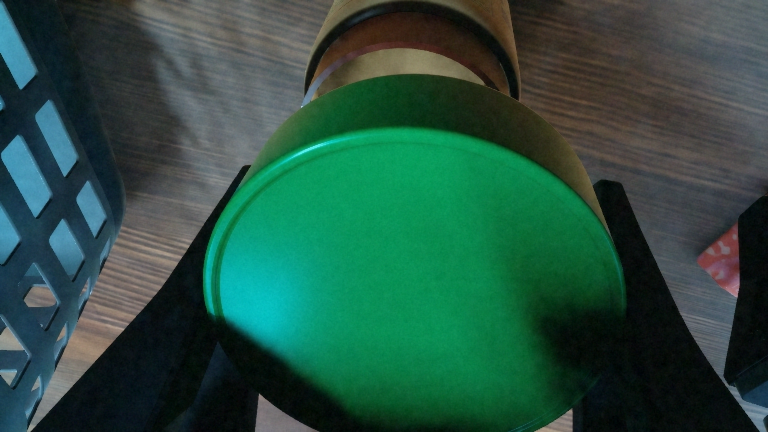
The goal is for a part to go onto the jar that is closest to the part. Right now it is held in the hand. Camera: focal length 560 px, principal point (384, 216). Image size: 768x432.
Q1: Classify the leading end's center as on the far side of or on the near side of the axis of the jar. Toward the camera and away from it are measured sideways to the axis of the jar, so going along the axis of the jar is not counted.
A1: Near side

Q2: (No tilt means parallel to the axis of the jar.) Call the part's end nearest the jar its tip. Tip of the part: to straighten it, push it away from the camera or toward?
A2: Toward

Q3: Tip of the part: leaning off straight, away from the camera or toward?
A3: Away

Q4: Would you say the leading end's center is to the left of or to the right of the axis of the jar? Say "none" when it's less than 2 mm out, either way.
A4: Right

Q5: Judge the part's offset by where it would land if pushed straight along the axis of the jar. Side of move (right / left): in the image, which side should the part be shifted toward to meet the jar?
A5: Left

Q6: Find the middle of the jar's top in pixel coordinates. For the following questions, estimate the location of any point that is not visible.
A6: (403, 144)

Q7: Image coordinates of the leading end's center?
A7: (414, 246)

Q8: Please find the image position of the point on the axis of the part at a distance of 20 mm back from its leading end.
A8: (406, 319)

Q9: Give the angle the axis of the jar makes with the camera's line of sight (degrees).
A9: 33.9°

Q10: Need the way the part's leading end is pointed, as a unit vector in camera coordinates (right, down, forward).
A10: [0.11, -0.52, 0.85]

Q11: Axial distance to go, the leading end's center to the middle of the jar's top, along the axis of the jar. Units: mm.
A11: 53.1 mm

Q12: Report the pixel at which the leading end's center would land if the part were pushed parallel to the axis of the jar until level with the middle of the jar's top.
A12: (427, 103)

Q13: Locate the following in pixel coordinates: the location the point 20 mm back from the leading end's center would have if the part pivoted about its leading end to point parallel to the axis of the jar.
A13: (406, 333)
